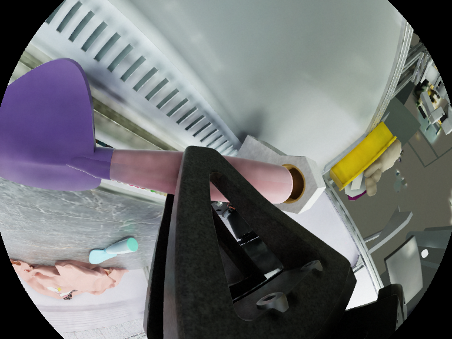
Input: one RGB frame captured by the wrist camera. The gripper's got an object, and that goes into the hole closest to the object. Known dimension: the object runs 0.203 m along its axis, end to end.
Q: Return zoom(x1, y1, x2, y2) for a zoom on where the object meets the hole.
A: zoom(110, 30, 380, 300)
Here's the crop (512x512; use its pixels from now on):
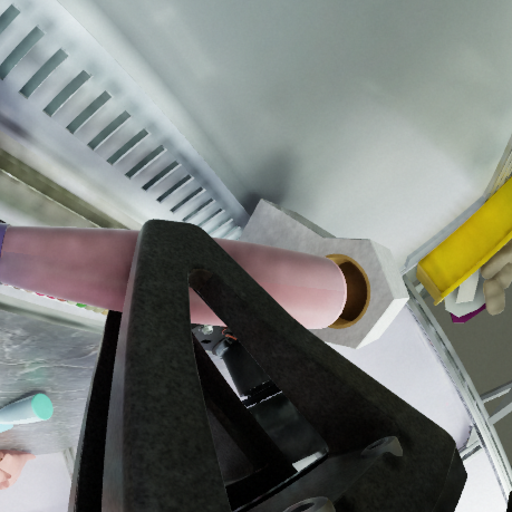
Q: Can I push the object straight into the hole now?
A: No. Swing the object's back end 11° toward the camera, pivoting on its leading end. Then guide it straight in.
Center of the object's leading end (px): (319, 291)
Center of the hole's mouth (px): (336, 291)
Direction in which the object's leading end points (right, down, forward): [0.83, 0.08, 0.56]
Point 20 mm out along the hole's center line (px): (315, 291)
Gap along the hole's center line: 16.1 mm
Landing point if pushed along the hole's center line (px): (335, 291)
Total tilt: 11°
